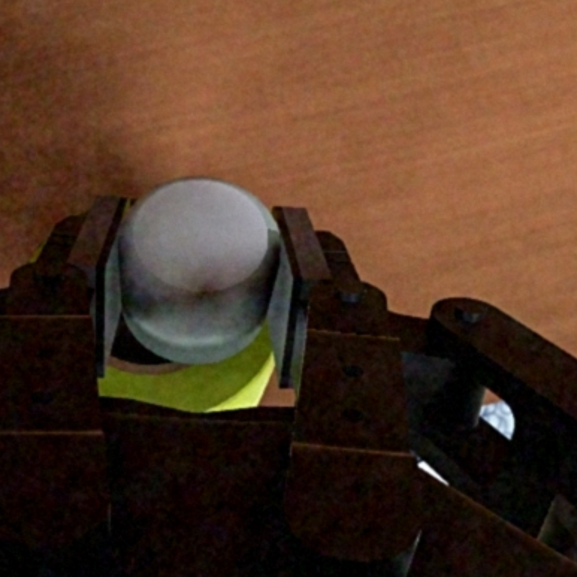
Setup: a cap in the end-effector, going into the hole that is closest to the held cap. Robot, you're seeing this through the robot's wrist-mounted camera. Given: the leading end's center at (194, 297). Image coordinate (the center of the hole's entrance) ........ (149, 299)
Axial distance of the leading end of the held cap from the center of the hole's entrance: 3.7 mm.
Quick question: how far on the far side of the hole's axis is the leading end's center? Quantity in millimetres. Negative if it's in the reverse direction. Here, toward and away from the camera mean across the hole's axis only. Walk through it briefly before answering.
Leading end at (194, 297), hole at (149, 299)
Gap along the axis ≈ 3.7 mm
Pushed straight in, it lands at (193, 306)
Its miss has a component of 4.1 px closer to the camera
Scale that way ≈ 3.96 px/mm
Offset = 4.1 / 3.96 = 1.0 mm
Answer: -1.0
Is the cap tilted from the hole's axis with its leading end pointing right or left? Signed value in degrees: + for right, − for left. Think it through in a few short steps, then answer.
Leading end at (194, 297)
20 mm back along its center line: (199, 245)
If it were straight, that would be at (200, 242)
The difference has a component of 1.0 px left
At about 5.31 px/mm, that's 1.0 / 5.31 = 0.2 mm
Its rear end leans asin(0.2 / 20) = 1° that way, so its leading end points right
Answer: 1
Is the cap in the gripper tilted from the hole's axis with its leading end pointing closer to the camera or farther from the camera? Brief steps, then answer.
Leading end at (194, 297)
20 mm back along its center line: (199, 245)
If it were straight, that would be at (200, 242)
The difference has a component of 2.5 px closer to the camera
At about 4.28 px/mm, that's 2.5 / 4.28 = 0.6 mm
Its rear end leans asin(0.6 / 20) = 2° that way, so its leading end points farther from the camera
Answer: Farther
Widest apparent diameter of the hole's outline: 147 px
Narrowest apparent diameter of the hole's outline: 124 px
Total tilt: 2°
